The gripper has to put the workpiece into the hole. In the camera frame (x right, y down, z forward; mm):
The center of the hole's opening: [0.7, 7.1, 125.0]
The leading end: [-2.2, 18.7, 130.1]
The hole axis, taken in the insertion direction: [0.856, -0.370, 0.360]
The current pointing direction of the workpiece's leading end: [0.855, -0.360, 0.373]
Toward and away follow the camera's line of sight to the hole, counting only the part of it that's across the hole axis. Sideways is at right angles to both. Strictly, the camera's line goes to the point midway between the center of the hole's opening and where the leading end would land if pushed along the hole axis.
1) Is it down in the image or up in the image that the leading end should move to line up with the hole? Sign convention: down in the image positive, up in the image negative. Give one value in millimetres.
-8.8
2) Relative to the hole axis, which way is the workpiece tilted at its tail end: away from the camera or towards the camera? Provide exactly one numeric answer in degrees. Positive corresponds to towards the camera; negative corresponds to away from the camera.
+1
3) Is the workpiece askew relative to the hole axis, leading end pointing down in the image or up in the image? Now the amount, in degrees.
0 degrees
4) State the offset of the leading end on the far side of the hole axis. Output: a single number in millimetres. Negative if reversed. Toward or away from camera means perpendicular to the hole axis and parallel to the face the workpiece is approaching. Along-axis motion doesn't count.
+8.2
